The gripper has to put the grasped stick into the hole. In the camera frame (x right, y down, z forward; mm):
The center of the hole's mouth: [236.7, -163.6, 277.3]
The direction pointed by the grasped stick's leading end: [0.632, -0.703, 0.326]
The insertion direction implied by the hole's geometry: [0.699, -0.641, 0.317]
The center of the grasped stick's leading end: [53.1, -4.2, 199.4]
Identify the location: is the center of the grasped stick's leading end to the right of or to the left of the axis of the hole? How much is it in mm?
Left, 7.4 mm

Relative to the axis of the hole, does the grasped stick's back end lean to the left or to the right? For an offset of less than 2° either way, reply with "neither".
Right

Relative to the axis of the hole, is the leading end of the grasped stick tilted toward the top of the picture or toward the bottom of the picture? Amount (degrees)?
Up, 1°
